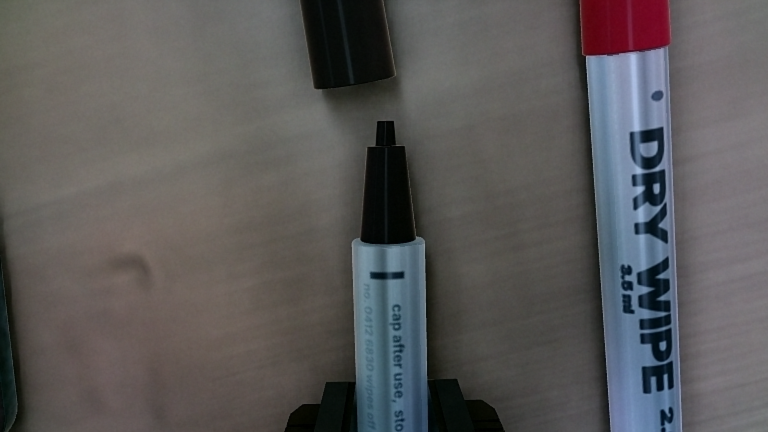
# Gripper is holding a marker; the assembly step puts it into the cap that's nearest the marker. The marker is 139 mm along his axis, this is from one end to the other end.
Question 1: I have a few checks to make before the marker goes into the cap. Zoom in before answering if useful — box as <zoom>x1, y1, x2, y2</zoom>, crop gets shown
<zoom>260, 50, 550, 340</zoom>
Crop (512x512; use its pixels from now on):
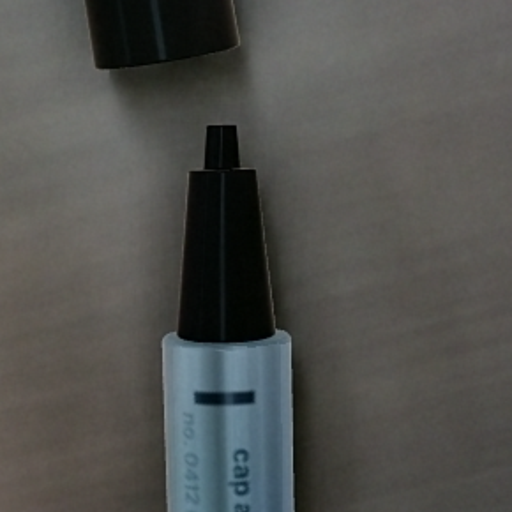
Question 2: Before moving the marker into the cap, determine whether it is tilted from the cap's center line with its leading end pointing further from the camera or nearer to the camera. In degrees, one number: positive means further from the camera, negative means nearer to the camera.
7
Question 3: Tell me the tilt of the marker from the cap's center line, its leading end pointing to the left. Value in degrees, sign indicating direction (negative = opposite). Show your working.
Leading end at [221, 125]
30 mm back along its center line: [227, 377]
If it were straight, that would be at [259, 367]
The difference has a component of 33.8 px to the left
At about 8.24 px/mm, that's 33.8 / 8.24 = 4.1 mm
Its back end leans asin(4.1 / 30) = 8° that way, so its leading end points to the right
So: -8
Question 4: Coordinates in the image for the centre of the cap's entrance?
[167, 57]
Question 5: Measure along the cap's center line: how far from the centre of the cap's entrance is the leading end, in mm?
8.8 mm
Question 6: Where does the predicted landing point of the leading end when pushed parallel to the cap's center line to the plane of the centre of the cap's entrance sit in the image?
[209, 49]
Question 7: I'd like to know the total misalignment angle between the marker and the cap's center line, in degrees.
10°
